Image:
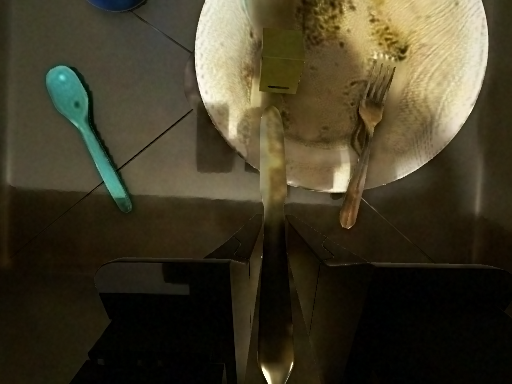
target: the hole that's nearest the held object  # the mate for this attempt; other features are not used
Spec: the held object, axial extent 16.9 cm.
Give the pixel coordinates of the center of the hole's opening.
[278, 87]

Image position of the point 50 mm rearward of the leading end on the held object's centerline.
[271, 157]

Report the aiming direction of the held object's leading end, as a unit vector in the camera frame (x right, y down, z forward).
[0.03, -0.91, 0.41]

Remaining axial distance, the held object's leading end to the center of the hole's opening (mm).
24 mm

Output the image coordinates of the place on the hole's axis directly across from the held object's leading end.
[279, 107]

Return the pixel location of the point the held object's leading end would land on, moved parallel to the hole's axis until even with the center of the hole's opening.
[271, 86]

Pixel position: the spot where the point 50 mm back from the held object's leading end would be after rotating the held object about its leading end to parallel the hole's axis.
[271, 156]

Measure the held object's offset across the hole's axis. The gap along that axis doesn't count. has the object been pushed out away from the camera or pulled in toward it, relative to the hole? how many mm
pulled in toward the camera, 2 mm

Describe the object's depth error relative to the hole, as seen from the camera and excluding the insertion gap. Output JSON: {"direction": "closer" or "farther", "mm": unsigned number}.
{"direction": "closer", "mm": 2}

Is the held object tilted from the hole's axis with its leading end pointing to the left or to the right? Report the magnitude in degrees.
0°

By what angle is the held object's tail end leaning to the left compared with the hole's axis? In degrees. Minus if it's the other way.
0

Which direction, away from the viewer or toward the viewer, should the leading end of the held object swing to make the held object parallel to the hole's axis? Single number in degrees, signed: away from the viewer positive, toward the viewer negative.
0
